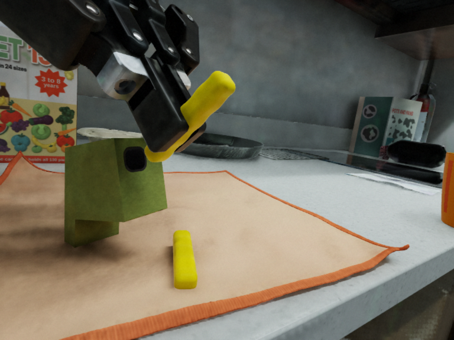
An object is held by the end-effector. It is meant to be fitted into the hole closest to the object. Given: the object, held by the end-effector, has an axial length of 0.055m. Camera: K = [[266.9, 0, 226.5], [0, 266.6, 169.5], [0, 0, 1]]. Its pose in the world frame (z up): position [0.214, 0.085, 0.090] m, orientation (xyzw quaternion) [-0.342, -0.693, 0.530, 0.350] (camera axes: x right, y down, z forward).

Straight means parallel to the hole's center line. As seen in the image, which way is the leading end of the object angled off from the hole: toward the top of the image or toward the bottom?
bottom
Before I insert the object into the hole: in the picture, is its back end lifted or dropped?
Lifted
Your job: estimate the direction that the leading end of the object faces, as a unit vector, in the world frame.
[0.01, -0.70, -0.72]
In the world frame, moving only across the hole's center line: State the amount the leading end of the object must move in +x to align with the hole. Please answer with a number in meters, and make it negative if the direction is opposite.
-0.0002
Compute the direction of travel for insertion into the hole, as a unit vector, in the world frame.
[0.00, -0.96, -0.27]
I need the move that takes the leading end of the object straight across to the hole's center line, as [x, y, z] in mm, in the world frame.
[-0.2, 0.0, 0.1]
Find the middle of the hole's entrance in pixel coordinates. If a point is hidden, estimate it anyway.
[135, 159]
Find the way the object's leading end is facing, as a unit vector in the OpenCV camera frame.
[-0.68, 0.56, 0.47]
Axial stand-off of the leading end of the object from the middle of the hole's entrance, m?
0.0128 m
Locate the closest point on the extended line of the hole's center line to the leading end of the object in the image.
[152, 156]
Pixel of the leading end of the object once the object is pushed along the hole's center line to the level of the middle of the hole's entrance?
[135, 159]
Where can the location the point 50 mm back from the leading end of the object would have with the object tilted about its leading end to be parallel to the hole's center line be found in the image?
[240, 145]
